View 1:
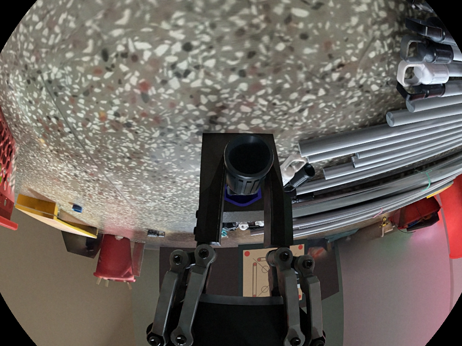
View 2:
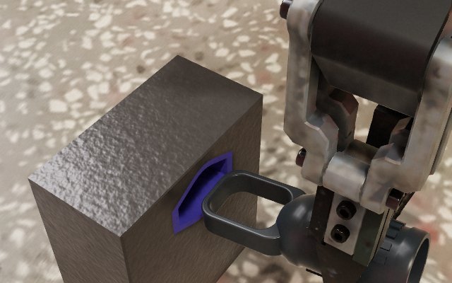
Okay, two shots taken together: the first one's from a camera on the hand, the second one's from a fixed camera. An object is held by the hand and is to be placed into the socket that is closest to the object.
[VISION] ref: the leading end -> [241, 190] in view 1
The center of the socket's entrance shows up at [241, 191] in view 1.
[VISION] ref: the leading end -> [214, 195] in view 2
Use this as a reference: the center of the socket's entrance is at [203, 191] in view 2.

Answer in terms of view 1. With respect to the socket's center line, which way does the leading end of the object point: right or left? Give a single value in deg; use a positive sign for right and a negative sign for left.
1
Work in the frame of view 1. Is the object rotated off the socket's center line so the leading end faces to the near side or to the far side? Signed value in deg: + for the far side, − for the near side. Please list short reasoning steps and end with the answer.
Leading end at [241, 190]
50 mm back along its center line: [245, 173]
If it were straight, that would be at [248, 163]
The difference has a component of 10.0 px to the near side
At about 1.19 px/mm, that's 10.0 / 1.19 = 8.4 mm
Its back end leans asin(8.4 / 50) = 10° that way, so its leading end points to the far side
Answer: 10
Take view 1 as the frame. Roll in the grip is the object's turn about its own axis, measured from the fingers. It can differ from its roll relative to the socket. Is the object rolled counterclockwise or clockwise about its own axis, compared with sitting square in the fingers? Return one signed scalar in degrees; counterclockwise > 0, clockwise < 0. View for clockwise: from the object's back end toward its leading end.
4
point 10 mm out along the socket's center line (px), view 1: [242, 187]
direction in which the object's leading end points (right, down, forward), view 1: [0.01, 0.33, 0.94]
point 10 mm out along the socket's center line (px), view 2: [224, 202]
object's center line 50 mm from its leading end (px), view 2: [329, 238]
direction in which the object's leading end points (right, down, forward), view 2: [-0.84, -0.27, 0.48]
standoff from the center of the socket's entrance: 4.8 mm
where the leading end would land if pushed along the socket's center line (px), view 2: [204, 190]
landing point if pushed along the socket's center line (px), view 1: [241, 192]
